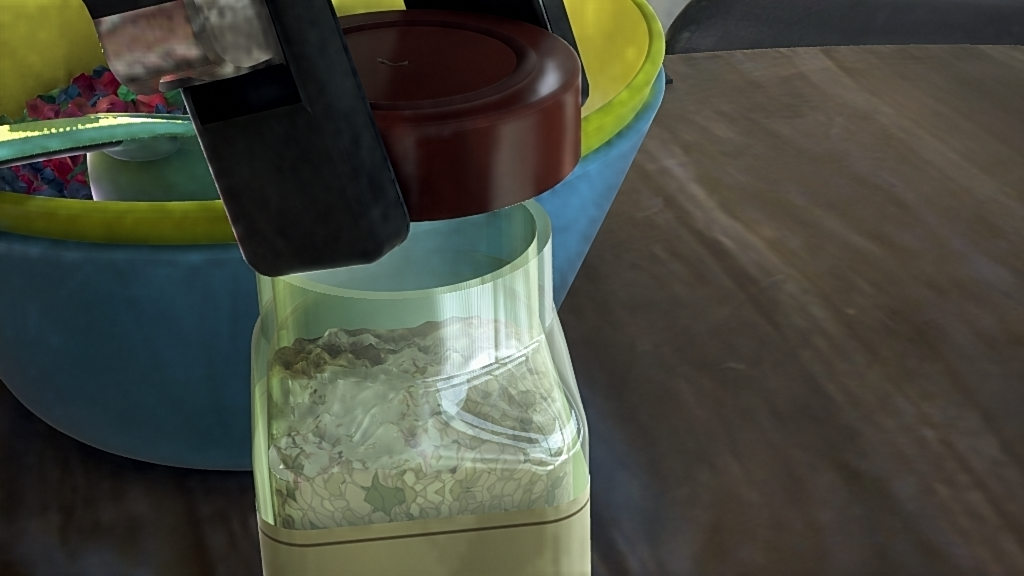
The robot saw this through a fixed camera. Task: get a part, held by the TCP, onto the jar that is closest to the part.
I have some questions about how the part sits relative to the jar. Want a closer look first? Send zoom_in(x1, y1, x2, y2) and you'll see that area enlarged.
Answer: zoom_in(170, 0, 670, 500)
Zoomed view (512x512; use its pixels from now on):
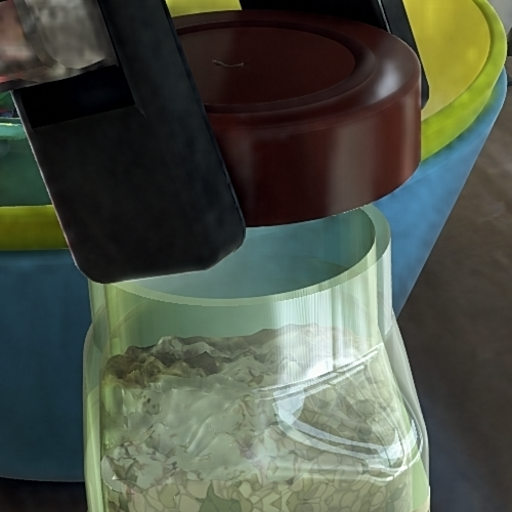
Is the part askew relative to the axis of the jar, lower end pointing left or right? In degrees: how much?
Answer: 0.2° left
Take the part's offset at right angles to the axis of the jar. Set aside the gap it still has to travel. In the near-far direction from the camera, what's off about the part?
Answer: It's too far from the camera.
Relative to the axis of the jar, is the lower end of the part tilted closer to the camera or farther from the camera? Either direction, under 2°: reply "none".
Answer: none
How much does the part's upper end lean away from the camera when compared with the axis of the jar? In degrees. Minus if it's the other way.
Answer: -0.4
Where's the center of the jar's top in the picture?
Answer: [238, 236]
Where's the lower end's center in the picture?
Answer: [246, 155]
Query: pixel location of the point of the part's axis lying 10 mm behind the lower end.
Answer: [242, 82]
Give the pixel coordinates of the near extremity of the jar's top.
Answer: [241, 306]
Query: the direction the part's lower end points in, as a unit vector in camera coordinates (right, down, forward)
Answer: [0.02, 0.89, 0.46]
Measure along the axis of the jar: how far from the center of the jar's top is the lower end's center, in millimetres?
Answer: 6.7 mm
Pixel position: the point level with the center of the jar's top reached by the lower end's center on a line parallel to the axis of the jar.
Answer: [249, 203]
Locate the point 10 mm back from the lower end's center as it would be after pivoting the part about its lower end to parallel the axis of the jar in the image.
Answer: [242, 82]
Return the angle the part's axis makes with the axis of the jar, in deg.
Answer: 0.5
